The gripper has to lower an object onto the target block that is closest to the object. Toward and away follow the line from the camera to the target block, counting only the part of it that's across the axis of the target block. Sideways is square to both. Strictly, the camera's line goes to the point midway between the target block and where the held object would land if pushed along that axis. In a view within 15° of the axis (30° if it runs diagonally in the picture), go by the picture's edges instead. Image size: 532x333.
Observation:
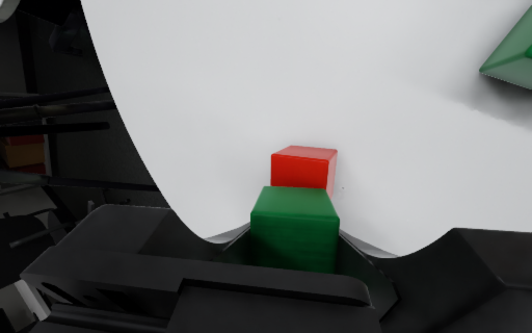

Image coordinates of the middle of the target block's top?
[295, 185]
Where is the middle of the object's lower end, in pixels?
[292, 215]
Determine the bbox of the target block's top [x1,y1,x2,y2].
[269, 154, 328, 218]
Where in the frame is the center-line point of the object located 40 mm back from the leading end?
[292, 244]
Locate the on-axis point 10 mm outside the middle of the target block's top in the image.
[291, 189]
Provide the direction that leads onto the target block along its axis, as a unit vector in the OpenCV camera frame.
[0.47, -0.25, 0.85]
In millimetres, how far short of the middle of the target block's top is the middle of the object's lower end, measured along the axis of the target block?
11.5 mm
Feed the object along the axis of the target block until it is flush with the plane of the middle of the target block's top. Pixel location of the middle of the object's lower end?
[297, 209]
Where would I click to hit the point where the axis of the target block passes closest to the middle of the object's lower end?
[290, 190]
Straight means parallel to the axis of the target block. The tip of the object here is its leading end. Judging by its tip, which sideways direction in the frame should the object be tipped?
Right
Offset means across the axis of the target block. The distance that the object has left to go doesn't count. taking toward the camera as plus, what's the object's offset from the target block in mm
-16.5 mm
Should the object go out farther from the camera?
No
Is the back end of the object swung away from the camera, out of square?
No
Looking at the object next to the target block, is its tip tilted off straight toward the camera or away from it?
Its tip is tilted off away from the camera.
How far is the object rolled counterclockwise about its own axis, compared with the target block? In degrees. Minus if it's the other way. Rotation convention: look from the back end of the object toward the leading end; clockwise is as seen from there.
1
